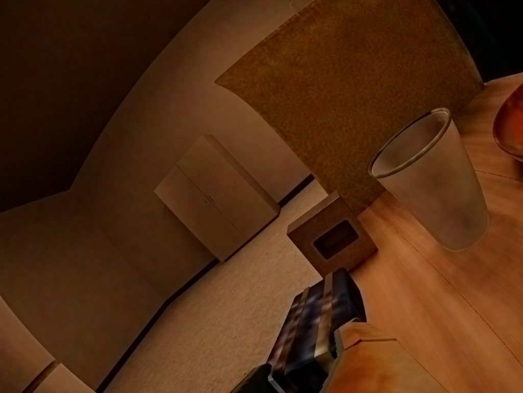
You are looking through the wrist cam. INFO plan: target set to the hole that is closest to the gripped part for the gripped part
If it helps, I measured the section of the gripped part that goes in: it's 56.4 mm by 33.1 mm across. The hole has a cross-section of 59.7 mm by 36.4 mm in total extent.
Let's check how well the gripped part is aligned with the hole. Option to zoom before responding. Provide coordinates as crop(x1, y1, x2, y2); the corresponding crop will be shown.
crop(213, 83, 523, 393)
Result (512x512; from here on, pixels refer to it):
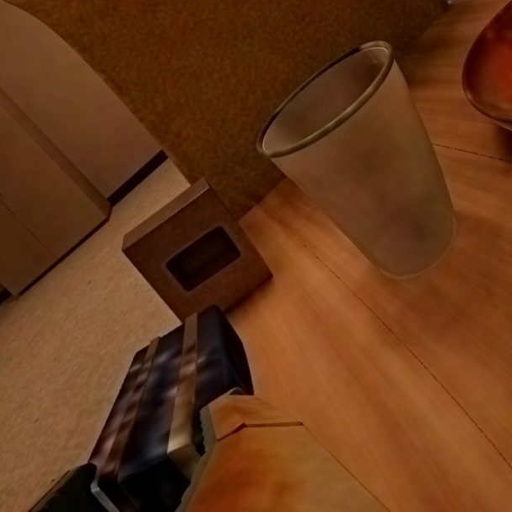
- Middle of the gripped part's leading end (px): (188, 348)
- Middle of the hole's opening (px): (203, 259)
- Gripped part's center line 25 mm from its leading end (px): (187, 364)
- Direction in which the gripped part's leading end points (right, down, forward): [0.26, 0.02, 0.97]
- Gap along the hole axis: 139 mm
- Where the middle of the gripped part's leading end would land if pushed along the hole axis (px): (177, 255)
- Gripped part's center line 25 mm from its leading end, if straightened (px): (190, 375)
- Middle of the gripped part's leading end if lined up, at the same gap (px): (225, 353)
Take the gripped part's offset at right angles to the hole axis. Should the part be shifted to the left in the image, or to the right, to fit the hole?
It should be shifted to the right.
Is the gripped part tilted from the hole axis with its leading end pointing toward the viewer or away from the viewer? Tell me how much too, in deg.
16° away
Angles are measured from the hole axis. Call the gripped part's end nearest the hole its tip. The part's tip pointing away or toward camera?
away
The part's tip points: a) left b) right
b
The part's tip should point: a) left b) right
a
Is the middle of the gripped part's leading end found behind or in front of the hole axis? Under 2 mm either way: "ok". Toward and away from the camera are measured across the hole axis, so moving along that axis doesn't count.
In front
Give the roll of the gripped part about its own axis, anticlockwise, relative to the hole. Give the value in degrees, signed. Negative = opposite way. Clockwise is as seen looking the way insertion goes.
-1
